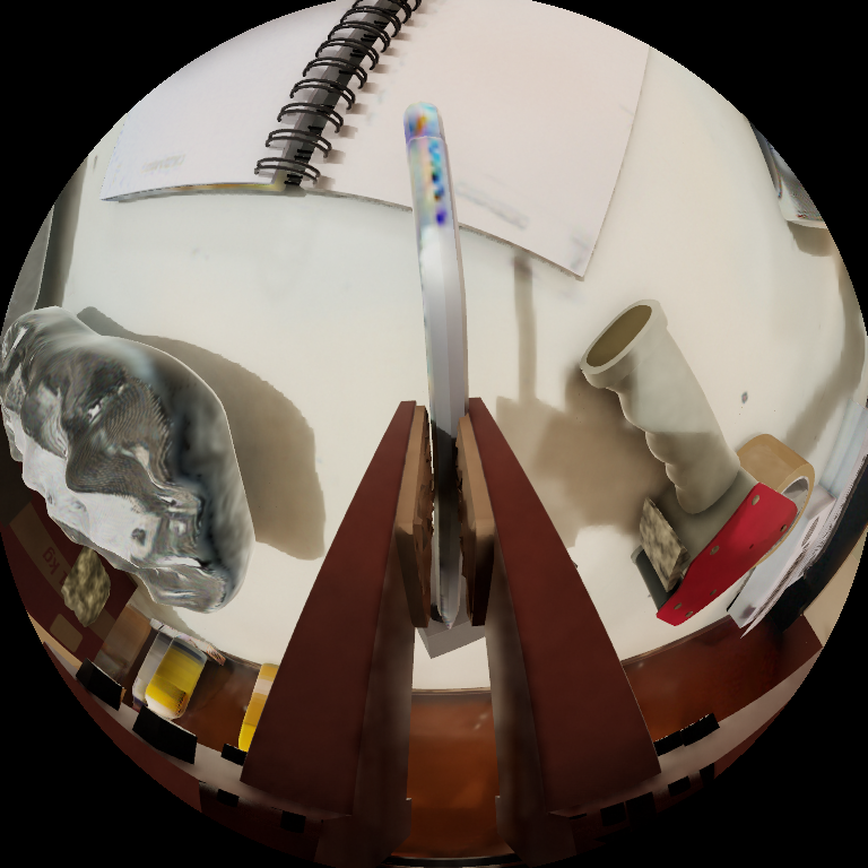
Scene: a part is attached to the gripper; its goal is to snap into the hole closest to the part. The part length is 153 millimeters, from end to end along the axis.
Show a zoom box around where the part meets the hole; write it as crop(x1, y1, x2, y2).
crop(400, 600, 520, 720)
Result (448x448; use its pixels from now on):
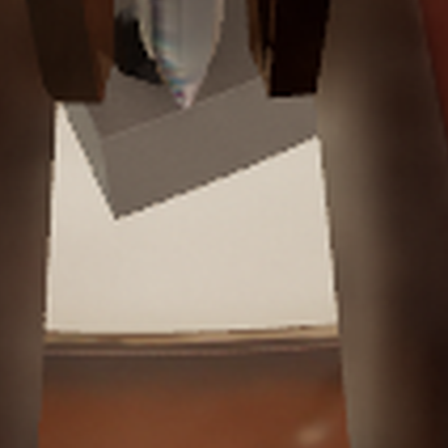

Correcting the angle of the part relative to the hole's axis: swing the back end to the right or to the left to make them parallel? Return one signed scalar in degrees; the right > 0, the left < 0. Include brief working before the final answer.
Leading end at (184, 102)
10 mm back along its center line: (182, 57)
If it were straight, that would be at (182, 58)
The difference has a component of 0.5 px to the right
At about 10.39 px/mm, that's 0.5 / 10.39 = 0.0 mm
Its back end leans asin(0.0 / 10) = 0° that way
=> 0

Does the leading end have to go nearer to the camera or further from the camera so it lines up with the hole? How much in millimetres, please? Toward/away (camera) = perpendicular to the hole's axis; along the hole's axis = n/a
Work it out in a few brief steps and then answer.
Leading end at (184, 102), hole at (158, 39)
Gap along the axis ≈ 1.0 mm
Pushed straight in, it lands at (184, 106)
Its miss has a component of 68.5 px nearer to the camera
Scale that way ≈ 7.81 px/mm
Offset = 68.5 / 7.81 = 8.8 mm
=> Further, 8.8 mm

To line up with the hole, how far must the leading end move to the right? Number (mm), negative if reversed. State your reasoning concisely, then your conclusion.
Leading end at (184, 102), hole at (158, 39)
Gap along the axis ≈ 1.0 mm
Pushed straight in, it lands at (184, 106)
Its miss has a component of 21.8 px to the right
Scale that way ≈ 9.47 px/mm
Offset = 21.8 / 9.47 = 2.3 mm
=> -2.3

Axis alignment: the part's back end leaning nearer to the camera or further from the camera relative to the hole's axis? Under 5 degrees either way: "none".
none
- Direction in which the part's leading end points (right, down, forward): [0.05, 0.90, 0.44]
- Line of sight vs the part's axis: 28 degrees
